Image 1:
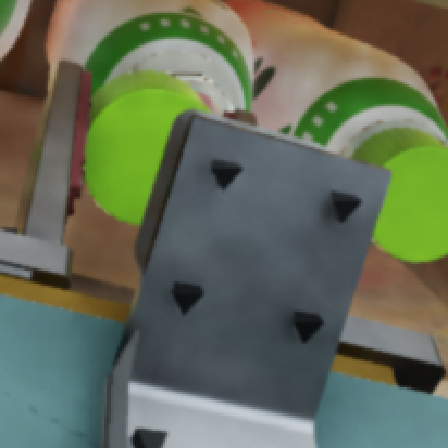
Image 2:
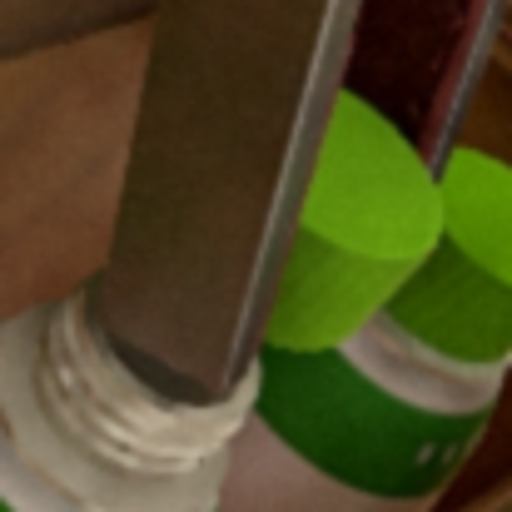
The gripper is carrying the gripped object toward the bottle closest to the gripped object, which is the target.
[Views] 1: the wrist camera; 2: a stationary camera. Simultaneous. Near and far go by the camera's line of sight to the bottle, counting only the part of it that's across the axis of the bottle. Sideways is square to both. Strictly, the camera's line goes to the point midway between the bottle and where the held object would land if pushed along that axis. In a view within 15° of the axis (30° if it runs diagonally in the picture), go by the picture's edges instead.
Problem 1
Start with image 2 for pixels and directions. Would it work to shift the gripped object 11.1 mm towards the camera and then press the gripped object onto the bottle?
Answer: Yes. It's already straight, so go ahead.
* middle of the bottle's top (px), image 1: [185, 132]
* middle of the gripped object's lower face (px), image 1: [144, 137]
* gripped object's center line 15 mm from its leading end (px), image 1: [152, 156]
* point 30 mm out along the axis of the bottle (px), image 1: [207, 169]
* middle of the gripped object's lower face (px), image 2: [254, 247]
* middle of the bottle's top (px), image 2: [173, 336]
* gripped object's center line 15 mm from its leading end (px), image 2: [327, 163]
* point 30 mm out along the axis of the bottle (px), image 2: [317, 169]
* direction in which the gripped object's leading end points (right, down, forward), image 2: [-0.39, 0.58, 0.72]
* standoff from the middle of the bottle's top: 9.9 mm
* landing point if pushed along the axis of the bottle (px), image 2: [211, 296]
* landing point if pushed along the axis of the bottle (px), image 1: [139, 126]
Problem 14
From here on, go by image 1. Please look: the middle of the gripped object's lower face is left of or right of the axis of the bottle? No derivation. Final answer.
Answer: left
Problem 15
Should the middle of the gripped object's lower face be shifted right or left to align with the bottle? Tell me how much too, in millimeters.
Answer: right, 9.0 mm
